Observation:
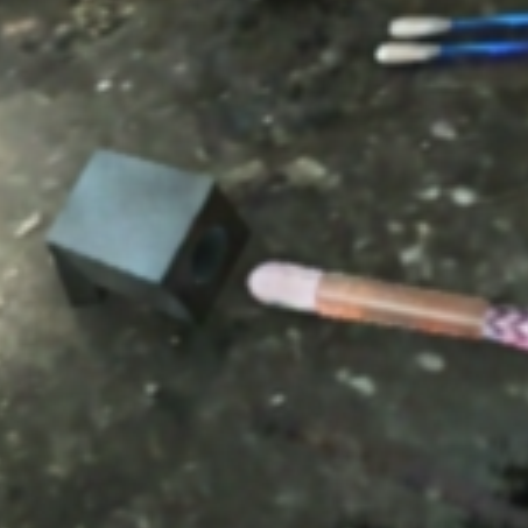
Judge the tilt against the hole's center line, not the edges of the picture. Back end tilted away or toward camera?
away
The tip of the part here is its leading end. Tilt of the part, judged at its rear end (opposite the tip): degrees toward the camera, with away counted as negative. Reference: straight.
-7°
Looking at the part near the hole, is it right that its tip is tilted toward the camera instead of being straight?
Yes
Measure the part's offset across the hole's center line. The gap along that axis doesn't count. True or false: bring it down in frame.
False
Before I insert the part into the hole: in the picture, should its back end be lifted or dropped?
Dropped
